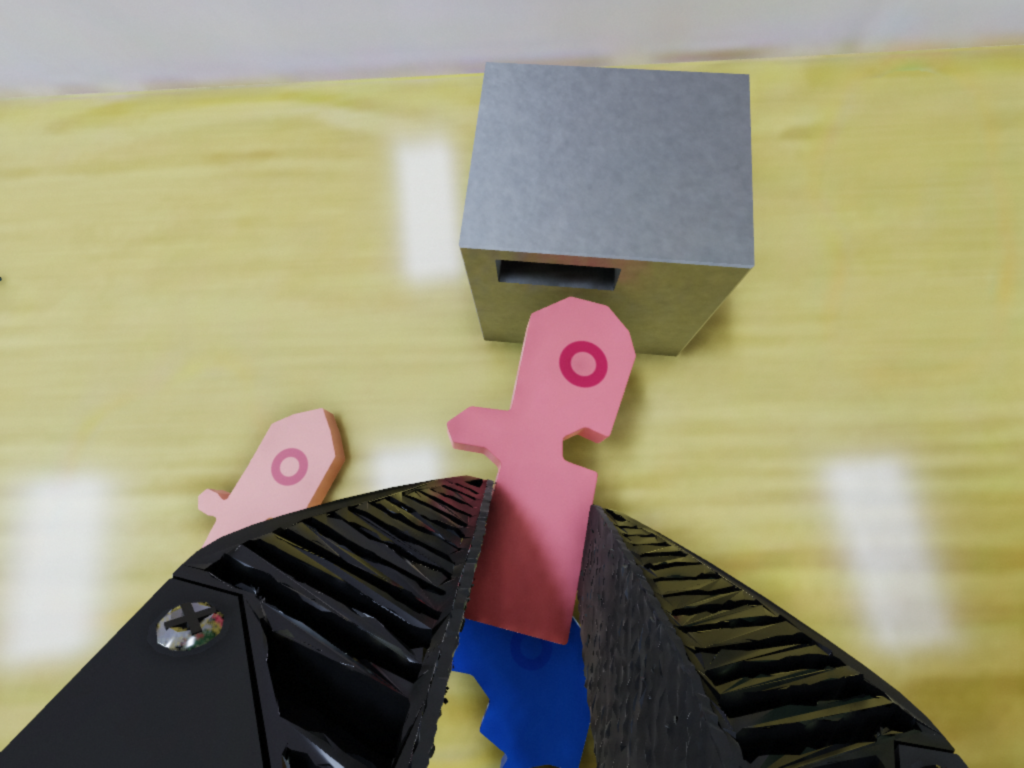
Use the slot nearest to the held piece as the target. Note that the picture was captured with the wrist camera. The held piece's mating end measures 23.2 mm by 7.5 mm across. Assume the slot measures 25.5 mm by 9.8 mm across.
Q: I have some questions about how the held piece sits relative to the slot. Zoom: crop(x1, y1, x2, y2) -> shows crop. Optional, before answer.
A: crop(320, 140, 830, 650)
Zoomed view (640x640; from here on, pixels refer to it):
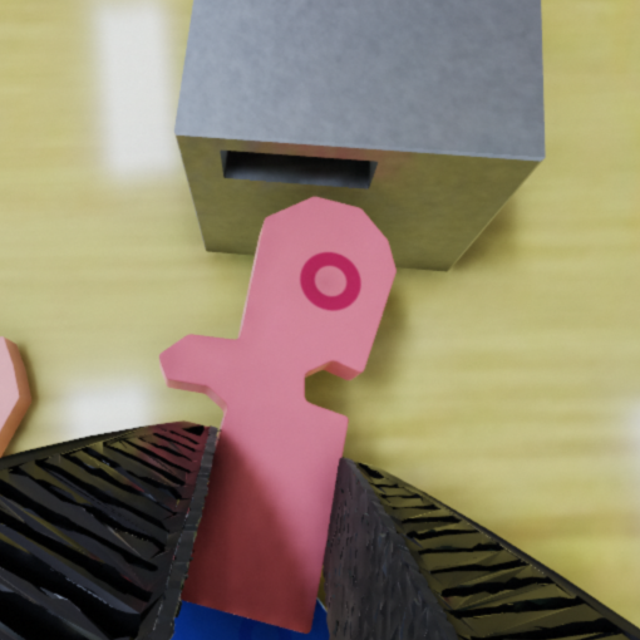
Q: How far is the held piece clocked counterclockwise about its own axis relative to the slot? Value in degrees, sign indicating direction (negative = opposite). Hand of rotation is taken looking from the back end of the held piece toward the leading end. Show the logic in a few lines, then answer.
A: Across its leading end, its midline runs from [303, 201] to [365, 220]
Matched to the slot, that would run from [302, 203] to [366, 218]
So it's rolled about 8° clockwise
Answer: -8
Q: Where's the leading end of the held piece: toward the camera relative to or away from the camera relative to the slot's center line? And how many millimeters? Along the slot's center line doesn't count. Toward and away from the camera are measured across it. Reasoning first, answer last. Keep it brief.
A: Leading end at [334, 210], slot at [297, 170]
Gap along the axis ≈ 4.4 mm
Pushed straight in, it lands at [336, 188]
Its miss has a component of 15.5 px away from the camera
Scale that way ≈ 2.72 px/mm
Offset = 15.5 / 2.72 = 5.7 mm
Answer: 5.7 mm away
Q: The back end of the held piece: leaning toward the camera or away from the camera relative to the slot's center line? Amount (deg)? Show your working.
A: If it were straight, the held piece would be seen about 65° from end-on
It's seen about 62° from end-on
Its back end leans 65 - 62 = 3° toward the camera, so its leading end points away from the camera
Answer: 3° toward
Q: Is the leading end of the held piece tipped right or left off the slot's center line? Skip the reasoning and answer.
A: right
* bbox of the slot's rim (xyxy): [219, 149, 378, 189]
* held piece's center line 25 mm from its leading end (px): [301, 345]
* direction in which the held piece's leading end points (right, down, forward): [0.26, -0.91, 0.31]
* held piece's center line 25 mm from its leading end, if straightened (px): [324, 351]
